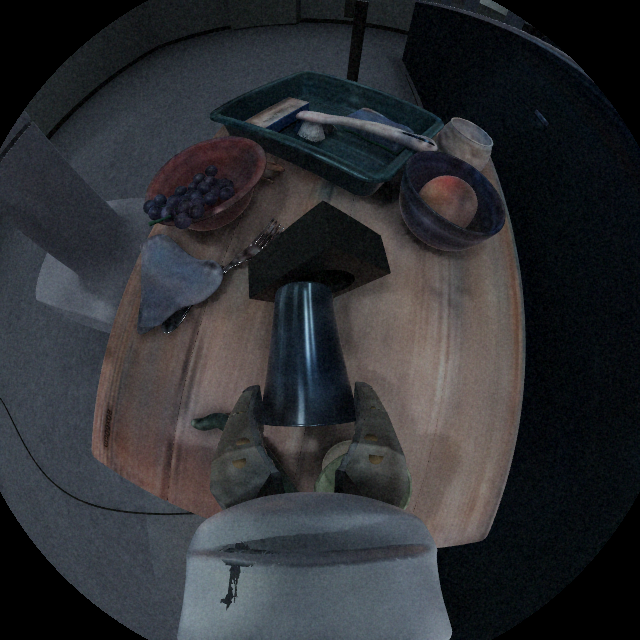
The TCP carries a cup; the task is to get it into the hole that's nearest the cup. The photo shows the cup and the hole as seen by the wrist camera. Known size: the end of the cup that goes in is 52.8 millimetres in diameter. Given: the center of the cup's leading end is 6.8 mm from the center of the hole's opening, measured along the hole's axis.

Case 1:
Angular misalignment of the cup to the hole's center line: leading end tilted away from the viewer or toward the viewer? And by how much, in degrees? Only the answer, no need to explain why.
4° away
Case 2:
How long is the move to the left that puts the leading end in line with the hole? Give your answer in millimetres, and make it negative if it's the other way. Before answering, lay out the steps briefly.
Leading end at [303, 292], hole at [324, 283]
Gap along the axis ≈ 6.8 mm
Pushed straight in, it lands at [302, 285]
Its miss has a component of 21.8 px to the left
Scale that way ≈ 1.15 px/mm
Offset = 21.8 / 1.15 = 19.0 mm
Final answer: -19.0
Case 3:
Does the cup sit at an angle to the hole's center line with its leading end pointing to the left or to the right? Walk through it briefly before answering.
Leading end at [303, 292]
50 mm back along its center line: [305, 350]
If it were straight, that would be at [310, 350]
The difference has a component of 5.1 px to the left
At about 1.25 px/mm, that's 5.1 / 1.25 = 4.1 mm
Its back end leans asin(4.1 / 50) = 5° that way, so its leading end points to the right
Final answer: right
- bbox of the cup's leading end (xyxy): [276, 279, 330, 303]
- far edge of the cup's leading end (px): [305, 303]
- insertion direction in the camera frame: [-0.13, -0.96, 0.25]
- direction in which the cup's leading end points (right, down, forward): [-0.05, -0.95, 0.32]
